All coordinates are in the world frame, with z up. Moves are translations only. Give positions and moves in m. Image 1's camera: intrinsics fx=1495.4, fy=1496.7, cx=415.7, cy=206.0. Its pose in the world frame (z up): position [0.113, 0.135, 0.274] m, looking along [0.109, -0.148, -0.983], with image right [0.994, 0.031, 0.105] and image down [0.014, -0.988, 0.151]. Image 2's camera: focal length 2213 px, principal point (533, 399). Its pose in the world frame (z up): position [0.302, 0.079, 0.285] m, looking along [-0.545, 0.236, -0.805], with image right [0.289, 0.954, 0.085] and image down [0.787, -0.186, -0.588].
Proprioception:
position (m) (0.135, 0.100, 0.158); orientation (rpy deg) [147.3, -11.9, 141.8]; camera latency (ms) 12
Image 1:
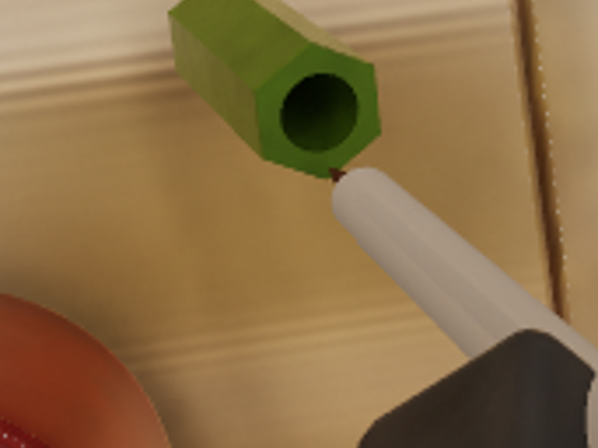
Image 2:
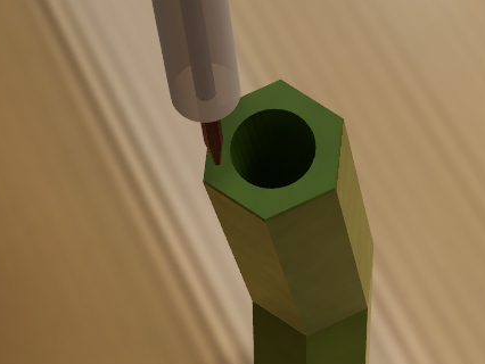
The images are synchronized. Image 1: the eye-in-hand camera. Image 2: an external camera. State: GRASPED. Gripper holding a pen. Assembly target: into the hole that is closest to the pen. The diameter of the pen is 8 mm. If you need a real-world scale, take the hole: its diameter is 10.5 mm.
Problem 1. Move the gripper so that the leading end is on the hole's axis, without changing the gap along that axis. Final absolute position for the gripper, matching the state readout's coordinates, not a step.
(0.134, 0.107, 0.160)
